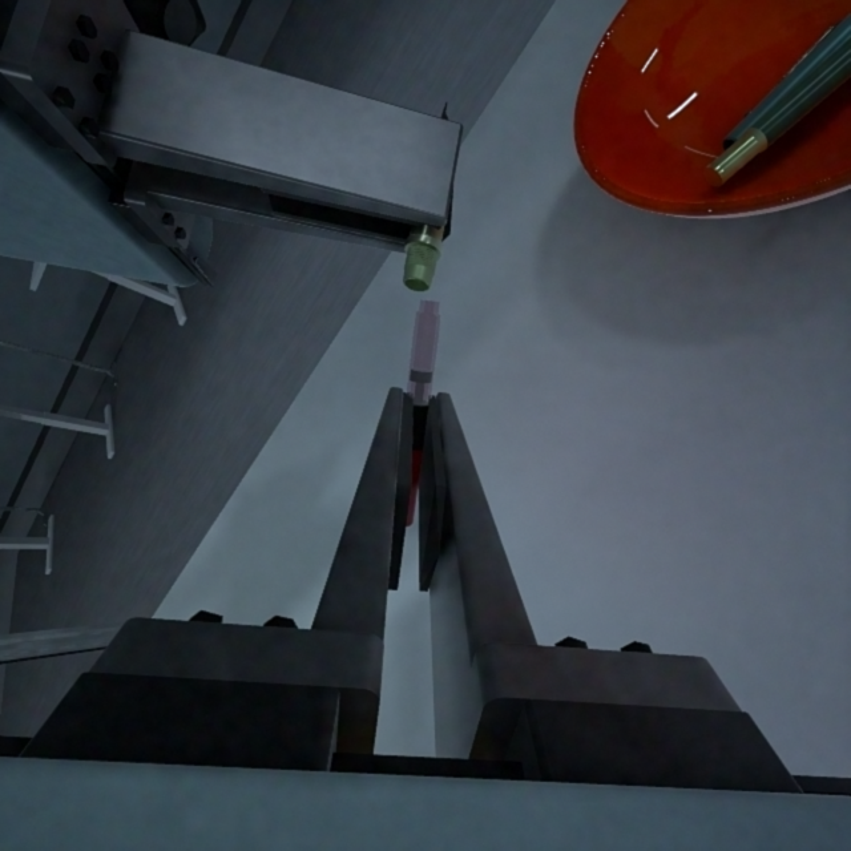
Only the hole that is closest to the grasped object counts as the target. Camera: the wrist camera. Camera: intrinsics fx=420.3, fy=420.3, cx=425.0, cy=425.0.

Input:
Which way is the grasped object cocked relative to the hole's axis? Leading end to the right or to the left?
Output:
Left
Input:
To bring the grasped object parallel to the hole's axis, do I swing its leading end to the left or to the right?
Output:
Right
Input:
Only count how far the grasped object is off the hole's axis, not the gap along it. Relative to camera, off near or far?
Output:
Near
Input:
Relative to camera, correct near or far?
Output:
Far
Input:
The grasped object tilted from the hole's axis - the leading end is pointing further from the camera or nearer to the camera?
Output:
Nearer
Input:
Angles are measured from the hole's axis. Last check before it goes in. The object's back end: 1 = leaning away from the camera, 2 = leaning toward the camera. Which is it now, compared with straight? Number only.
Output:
1
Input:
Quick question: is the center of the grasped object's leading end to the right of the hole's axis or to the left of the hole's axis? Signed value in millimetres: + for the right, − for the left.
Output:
4.7
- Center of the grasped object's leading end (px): [430, 300]
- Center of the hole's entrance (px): [416, 285]
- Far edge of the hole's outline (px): [415, 290]
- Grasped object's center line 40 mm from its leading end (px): [414, 434]
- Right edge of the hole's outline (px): [428, 287]
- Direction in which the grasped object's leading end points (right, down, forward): [0.12, -0.95, -0.29]
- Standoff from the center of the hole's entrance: 5.6 mm
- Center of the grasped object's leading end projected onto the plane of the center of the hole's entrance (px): [433, 282]
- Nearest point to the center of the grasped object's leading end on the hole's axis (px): [413, 303]
